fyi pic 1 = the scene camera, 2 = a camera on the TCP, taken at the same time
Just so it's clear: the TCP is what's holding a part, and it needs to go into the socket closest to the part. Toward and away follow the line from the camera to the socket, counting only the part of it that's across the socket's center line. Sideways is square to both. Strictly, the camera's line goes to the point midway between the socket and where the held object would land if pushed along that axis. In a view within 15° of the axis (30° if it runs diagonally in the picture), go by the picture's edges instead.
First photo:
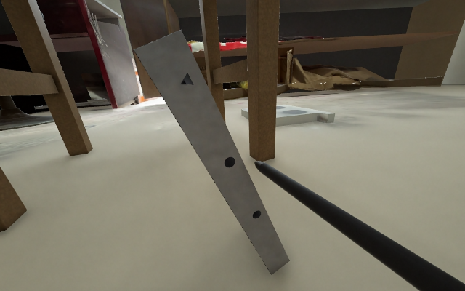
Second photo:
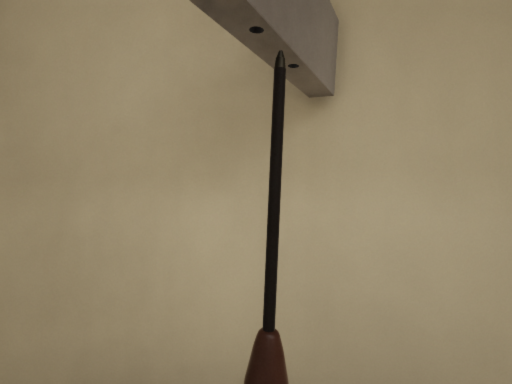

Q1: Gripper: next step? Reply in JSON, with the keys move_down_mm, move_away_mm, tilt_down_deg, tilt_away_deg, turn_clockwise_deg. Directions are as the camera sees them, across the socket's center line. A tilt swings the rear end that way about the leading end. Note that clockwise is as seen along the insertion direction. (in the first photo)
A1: {"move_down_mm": 8.6, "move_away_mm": -4.9, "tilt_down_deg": 3, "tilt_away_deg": 3, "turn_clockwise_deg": 0}
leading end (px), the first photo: (255, 162)
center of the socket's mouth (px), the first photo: (229, 162)
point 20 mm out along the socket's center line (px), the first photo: (247, 183)
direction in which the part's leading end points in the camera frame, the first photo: [-0.35, -0.23, 0.91]
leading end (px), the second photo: (280, 51)
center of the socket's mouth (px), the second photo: (256, 30)
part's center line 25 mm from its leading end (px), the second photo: (277, 117)
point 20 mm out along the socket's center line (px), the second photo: (254, 83)
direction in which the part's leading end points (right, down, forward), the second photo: [0.05, -1.00, 0.02]
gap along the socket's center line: 8 mm
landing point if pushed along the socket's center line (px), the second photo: (281, 28)
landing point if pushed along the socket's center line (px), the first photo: (247, 155)

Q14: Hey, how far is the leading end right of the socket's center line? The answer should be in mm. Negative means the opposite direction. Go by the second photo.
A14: 10

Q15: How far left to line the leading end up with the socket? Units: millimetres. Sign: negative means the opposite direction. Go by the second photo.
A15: 10

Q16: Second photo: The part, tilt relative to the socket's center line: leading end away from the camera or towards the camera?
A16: away

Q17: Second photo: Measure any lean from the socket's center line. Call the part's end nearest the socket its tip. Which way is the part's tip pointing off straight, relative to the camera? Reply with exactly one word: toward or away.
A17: away
